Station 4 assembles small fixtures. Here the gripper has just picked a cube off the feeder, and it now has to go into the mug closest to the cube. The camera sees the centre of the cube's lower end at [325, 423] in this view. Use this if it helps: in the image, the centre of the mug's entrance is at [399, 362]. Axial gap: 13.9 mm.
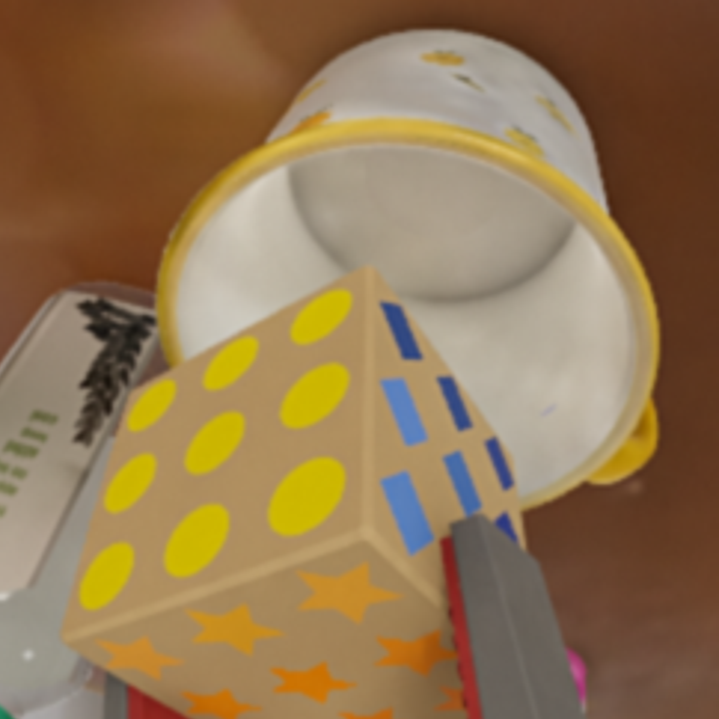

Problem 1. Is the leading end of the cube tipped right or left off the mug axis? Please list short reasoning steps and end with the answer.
Leading end at [325, 423]
50 mm back along its center line: [311, 650]
If it were straight, that would be at [267, 644]
The difference has a component of 44.6 px right
At about 6.41 px/mm, that's 44.6 / 6.41 = 7.0 mm
Its back end leans asin(7.0 / 50) = 8° that way, so its leading end points left
=> Left
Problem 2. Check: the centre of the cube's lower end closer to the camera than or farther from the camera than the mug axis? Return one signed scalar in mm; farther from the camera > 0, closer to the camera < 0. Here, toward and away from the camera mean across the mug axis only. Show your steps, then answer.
Leading end at [325, 423], mug at [399, 362]
Gap along the axis ≈ 13.9 mm
Pushed straight in, it lands at [337, 378]
Its miss has a component of 29.4 px farther from the camera
Scale that way ≈ 3.68 px/mm
Offset = 29.4 / 3.68 = 8.0 mm
=> 8.0
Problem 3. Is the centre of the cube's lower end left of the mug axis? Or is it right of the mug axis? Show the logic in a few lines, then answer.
Leading end at [325, 423], mug at [399, 362]
Gap along the axis ≈ 13.9 mm
Pushed straight in, it lands at [337, 378]
Its miss has a component of 56.7 px left
Scale that way ≈ 4.88 px/mm
Offset = 56.7 / 4.88 = 11.6 mm
=> Left
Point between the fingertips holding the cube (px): [309, 603]
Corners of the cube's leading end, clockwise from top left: [127, 390], [371, 258], [513, 455], [293, 540]
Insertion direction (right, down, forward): [0.15, -0.69, 0.70]
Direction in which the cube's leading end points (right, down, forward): [0.02, -0.71, 0.70]
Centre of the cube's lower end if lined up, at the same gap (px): [390, 408]
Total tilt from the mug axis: 8 degrees
